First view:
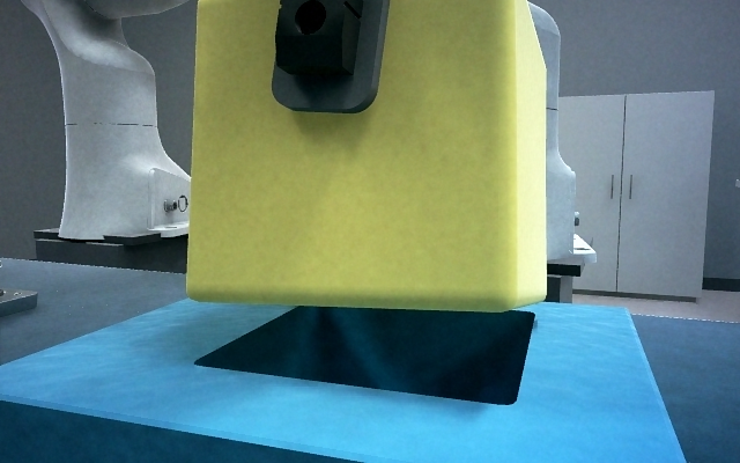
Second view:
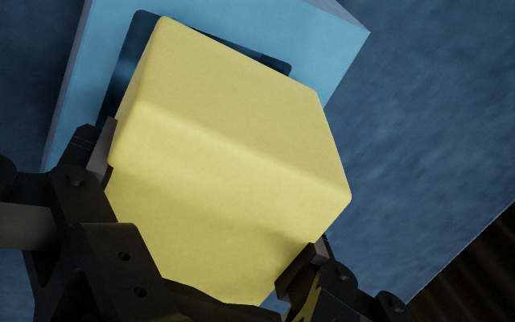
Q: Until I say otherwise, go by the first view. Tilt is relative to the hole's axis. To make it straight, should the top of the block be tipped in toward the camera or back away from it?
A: It should be tipped 12 degrees in toward the camera.
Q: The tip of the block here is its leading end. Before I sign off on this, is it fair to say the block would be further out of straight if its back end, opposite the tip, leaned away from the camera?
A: Yes
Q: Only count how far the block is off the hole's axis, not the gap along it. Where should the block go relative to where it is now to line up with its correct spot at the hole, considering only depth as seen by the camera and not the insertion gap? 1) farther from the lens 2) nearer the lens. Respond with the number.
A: 1
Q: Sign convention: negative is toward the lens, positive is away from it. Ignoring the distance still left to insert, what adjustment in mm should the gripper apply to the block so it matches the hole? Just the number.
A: 6
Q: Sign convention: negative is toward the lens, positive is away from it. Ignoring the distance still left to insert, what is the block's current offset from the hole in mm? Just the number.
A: -6
